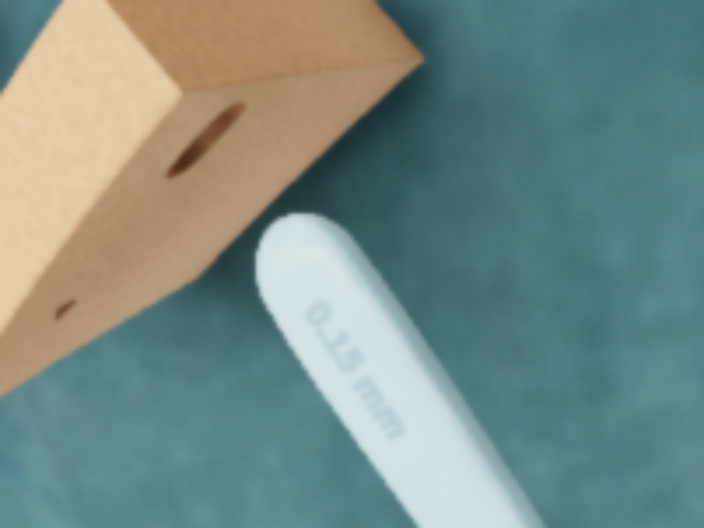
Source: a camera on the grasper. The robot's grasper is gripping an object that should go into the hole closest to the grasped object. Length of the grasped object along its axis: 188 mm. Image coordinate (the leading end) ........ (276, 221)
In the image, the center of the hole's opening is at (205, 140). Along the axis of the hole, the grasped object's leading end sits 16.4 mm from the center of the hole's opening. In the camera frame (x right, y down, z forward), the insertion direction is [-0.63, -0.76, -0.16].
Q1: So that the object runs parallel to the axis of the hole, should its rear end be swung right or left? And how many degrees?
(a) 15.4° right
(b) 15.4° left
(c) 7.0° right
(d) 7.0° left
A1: c
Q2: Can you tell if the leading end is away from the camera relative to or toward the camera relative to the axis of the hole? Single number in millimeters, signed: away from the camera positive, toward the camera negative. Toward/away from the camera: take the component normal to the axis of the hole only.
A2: -7.1
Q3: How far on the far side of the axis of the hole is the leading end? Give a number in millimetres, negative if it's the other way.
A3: -7.1
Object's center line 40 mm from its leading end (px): (443, 475)
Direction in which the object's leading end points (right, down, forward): [-0.54, -0.83, -0.15]
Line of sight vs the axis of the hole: 74.8°
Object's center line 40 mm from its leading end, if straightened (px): (472, 454)
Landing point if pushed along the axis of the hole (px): (199, 128)
